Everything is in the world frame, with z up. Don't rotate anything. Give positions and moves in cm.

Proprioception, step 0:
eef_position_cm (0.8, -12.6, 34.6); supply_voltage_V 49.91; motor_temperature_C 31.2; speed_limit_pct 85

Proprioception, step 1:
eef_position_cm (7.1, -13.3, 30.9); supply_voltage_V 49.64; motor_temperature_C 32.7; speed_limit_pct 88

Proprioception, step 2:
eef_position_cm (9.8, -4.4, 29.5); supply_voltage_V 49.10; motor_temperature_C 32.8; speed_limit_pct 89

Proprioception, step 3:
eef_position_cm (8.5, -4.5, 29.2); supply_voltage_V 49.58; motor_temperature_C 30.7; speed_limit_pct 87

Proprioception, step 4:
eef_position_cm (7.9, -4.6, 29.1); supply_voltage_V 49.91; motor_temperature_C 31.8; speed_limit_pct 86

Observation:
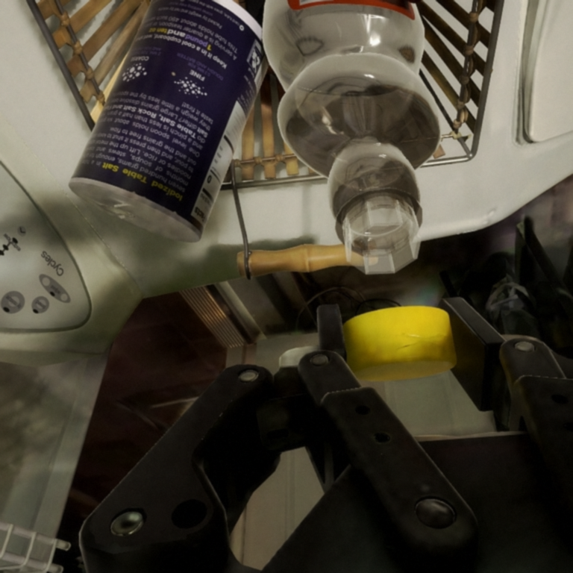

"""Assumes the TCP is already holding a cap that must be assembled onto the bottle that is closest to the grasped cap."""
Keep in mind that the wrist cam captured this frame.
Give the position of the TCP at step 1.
(7.1, -13.3, 30.9)

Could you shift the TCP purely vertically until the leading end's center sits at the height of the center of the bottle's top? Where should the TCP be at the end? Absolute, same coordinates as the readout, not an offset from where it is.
(7.9, -4.6, 25.5)
